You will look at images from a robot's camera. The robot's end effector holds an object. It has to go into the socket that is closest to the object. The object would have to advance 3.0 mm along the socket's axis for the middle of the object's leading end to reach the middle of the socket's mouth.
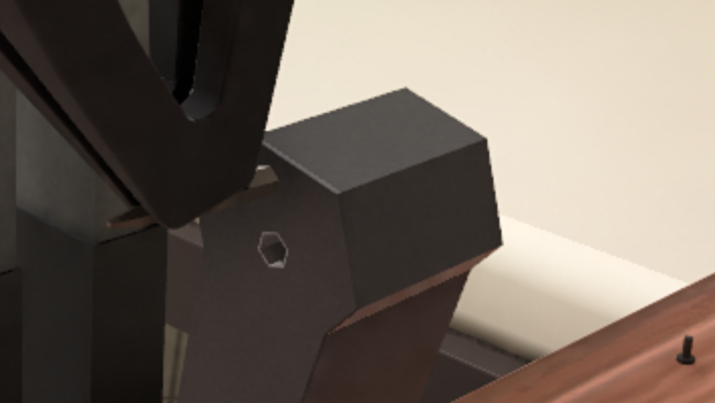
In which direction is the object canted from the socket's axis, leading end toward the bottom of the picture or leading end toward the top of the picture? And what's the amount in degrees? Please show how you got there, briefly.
Leading end at (267,180)
20 mm back along its center line: (156,211)
If it were straight, that would be at (159,217)
The difference has a component of 7.2 px toward the top of the picture
At about 7.81 px/mm, that's 7.2 / 7.81 = 0.9 mm
Its back end leans asin(0.9 / 20) = 3° that way, so its leading end points toward the bottom of the picture
So: down, 3°
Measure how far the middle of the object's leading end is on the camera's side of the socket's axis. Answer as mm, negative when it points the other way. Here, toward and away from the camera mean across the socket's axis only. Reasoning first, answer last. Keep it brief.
Leading end at (267,180), socket at (273,249)
Gap along the axis ≈ 3.0 mm
Pushed straight in, it lands at (282,175)
Its miss has a component of 34.9 px nearer to the camera
Scale that way ≈ 5.01 px/mm
Offset = 34.9 / 5.01 = 7.0 mm
So: +7.0
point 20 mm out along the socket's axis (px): (168,290)
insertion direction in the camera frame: [0.58, -0.24, 0.78]
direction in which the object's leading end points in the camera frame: [0.60, -0.20, 0.77]
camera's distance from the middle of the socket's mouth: 26.8 cm
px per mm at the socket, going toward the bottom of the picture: 7.1
